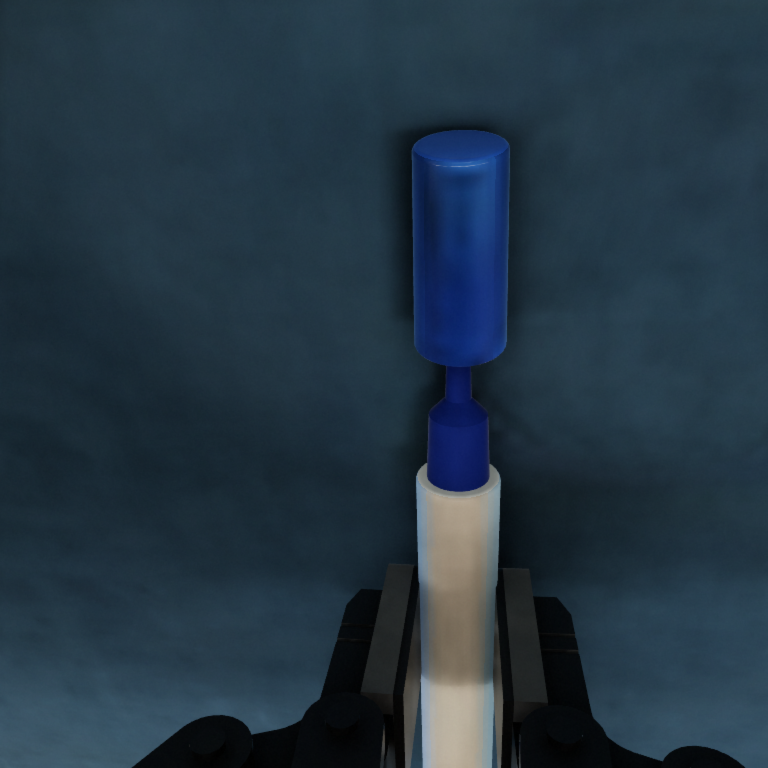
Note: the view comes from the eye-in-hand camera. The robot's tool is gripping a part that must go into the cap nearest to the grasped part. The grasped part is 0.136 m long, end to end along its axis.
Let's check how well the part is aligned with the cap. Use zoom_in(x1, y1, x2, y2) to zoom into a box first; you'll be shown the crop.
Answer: zoom_in(350, 220, 650, 520)
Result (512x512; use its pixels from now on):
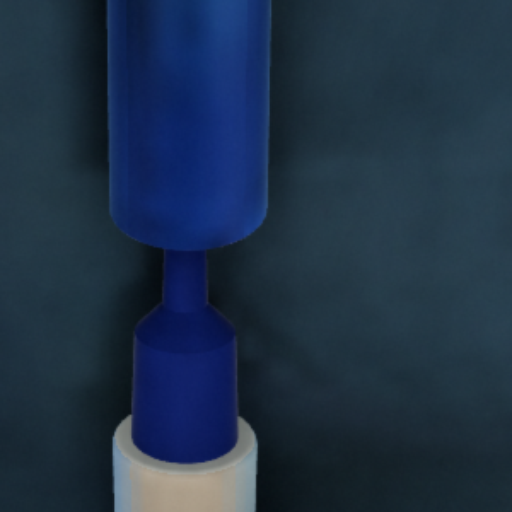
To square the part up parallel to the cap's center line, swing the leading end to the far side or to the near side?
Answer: near side
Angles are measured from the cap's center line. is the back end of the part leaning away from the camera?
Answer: no
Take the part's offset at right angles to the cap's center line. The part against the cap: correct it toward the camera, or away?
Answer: toward the camera
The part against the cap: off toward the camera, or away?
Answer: away
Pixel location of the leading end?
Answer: (185, 237)
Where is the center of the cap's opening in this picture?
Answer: (187, 207)
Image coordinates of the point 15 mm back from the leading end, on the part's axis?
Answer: (184, 374)
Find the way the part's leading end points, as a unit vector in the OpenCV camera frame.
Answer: [-0.04, -0.91, -0.41]
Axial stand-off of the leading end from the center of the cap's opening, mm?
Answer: 6.1 mm
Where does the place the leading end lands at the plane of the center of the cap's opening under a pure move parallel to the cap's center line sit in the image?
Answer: (185, 183)
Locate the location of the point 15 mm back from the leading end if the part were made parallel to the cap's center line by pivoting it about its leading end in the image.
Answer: (185, 358)
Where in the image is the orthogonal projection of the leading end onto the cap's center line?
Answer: (187, 262)
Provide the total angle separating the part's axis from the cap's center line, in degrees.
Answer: 11
